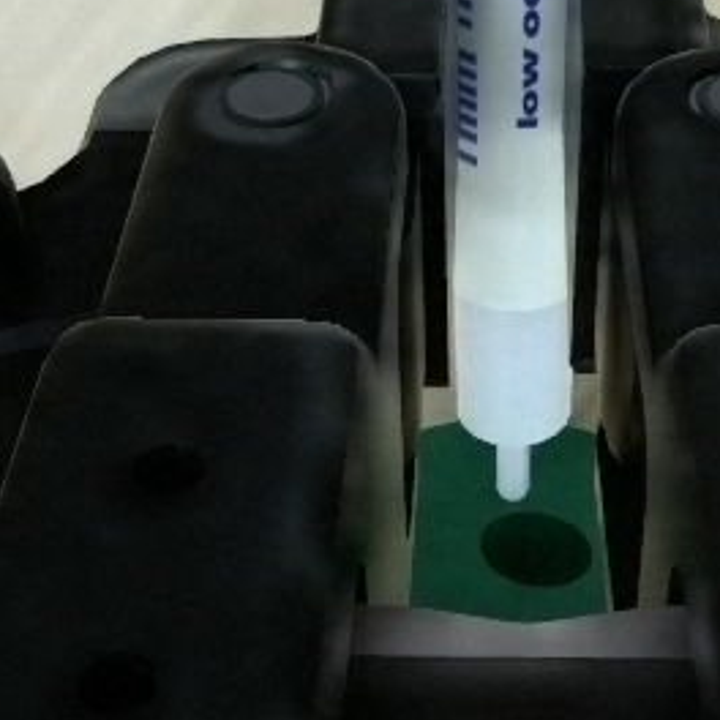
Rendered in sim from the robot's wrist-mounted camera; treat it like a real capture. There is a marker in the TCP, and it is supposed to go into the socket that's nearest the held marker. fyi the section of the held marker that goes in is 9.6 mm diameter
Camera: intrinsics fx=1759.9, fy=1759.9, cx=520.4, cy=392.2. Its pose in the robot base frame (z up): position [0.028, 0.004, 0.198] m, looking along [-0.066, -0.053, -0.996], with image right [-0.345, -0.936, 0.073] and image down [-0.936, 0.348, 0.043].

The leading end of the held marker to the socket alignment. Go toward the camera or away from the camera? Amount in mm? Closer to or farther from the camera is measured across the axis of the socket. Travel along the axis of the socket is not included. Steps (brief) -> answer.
Leading end at (513, 497), socket at (536, 548)
Gap along the axis ≈ 4.3 mm
Pushed straight in, it lands at (506, 533)
Its miss has a component of 9.6 px away from the camera
Scale that way ≈ 7.16 px/mm
Offset = 9.6 / 7.16 = 1.3 mm
So: Toward, 1.3 mm
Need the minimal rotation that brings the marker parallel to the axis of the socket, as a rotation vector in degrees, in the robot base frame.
[6, 2, -6]
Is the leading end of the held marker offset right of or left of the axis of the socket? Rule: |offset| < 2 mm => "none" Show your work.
Leading end at (513, 497), socket at (536, 548)
Gap along the axis ≈ 4.3 mm
Pushed straight in, it lands at (506, 533)
Its miss has a component of 31.4 px left
Scale that way ≈ 11.12 px/mm
Offset = 31.4 / 11.12 = 2.8 mm
So: Left
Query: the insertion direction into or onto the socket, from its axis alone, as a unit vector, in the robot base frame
[-0.75, 0.38, -0.55]
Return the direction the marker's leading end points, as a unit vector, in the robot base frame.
[-0.75, 0.24, -0.61]
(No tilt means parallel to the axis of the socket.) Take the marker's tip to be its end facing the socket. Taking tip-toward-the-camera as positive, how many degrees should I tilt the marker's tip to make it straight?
6 degrees
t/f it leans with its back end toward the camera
true
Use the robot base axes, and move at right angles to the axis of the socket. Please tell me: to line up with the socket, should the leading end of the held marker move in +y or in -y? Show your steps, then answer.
Move right ≈ 2.8 mm, along [-0.50, -0.86, 0.09]
Move away from the camera ≈ -1.3 mm, along [0.44, -0.35, -0.83]
y: 2.8 × -0.86 + -1.3 × -0.35 = -2.0 mm
So: -y
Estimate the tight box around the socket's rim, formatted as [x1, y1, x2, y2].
[479, 511, 592, 587]
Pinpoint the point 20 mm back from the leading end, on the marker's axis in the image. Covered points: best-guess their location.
(514, 319)
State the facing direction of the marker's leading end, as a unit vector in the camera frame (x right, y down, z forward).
[-0.01, 0.76, 0.65]
